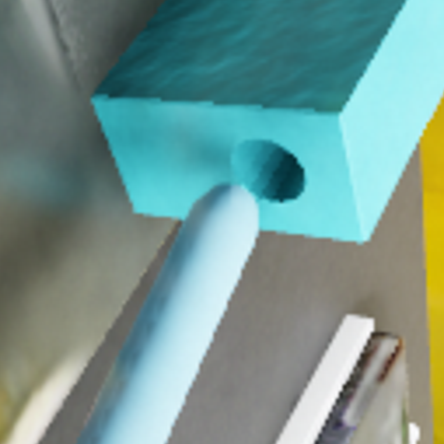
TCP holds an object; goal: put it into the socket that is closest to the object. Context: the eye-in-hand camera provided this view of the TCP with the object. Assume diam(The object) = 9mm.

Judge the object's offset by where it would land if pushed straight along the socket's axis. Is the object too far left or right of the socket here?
left

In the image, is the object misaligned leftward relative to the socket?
Yes

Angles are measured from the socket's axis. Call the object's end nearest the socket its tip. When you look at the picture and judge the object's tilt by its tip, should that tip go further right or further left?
The tip should go further right.

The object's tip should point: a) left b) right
b

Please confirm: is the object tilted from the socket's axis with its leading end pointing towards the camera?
no

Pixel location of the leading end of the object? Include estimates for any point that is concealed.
(231, 204)

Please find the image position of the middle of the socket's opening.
(268, 171)

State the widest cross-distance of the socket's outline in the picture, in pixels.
81 px

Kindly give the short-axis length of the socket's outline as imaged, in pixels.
55 px

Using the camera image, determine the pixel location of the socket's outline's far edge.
(253, 194)

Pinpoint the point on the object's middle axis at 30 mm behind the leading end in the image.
(150, 378)

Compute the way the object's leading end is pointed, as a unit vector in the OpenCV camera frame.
[0.34, -0.74, 0.58]

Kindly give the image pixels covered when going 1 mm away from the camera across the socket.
5.2

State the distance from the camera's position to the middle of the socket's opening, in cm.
14.3 cm

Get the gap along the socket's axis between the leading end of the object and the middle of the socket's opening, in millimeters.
7 mm

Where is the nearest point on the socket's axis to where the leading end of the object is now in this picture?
(247, 205)

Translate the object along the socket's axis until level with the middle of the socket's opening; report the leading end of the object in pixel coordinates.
(252, 170)

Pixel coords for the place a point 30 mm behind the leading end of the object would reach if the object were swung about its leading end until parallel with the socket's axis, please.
(123, 378)
